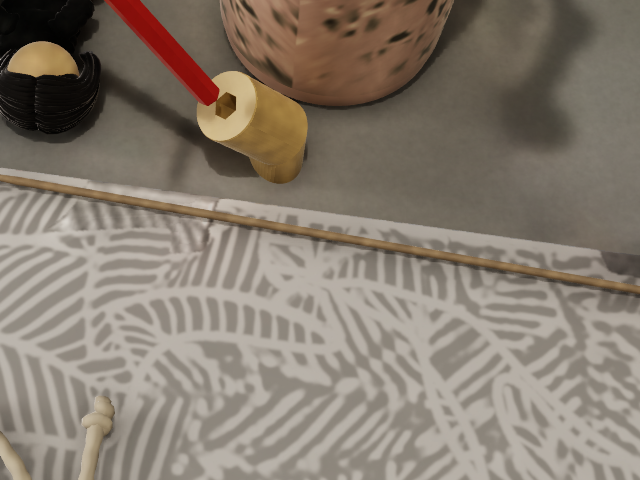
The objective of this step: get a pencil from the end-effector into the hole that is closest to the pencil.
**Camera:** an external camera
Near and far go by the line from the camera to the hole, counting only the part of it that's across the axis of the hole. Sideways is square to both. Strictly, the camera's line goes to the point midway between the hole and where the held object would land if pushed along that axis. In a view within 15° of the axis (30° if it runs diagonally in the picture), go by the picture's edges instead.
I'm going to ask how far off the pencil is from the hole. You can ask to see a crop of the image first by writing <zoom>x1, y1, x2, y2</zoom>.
<zoom>140, 20, 270, 150</zoom>
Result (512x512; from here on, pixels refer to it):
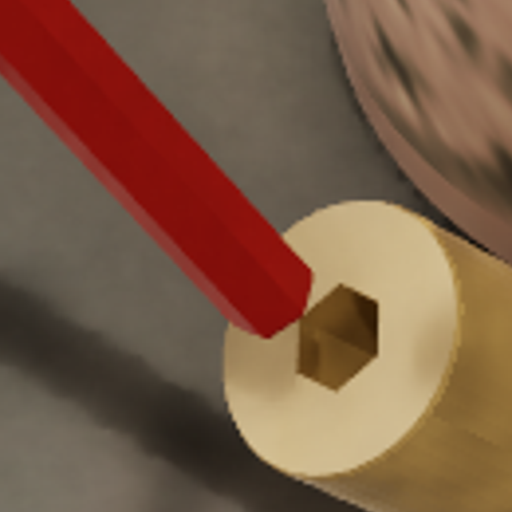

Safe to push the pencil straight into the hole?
No. Swing the pencil's tail end 17.1 degrees down in the image and 11.4 degrees towards the camera, pivoting on its leading end. Move the pencil 1.8 mm away from the camera. Then slide it straight in.

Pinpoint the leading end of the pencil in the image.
(279, 305)

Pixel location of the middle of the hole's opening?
(337, 337)

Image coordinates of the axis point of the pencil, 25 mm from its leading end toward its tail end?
(87, 95)

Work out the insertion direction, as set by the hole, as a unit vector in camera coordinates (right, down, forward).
[0.52, 0.20, 0.83]

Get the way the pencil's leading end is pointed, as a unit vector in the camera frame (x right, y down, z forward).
[0.49, 0.53, 0.70]

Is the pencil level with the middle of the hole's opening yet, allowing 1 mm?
no

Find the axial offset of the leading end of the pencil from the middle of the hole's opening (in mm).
10.0 mm

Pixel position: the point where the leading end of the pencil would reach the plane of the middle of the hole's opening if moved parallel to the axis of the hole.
(355, 343)

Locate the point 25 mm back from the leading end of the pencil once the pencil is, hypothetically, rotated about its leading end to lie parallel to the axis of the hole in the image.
(72, 202)
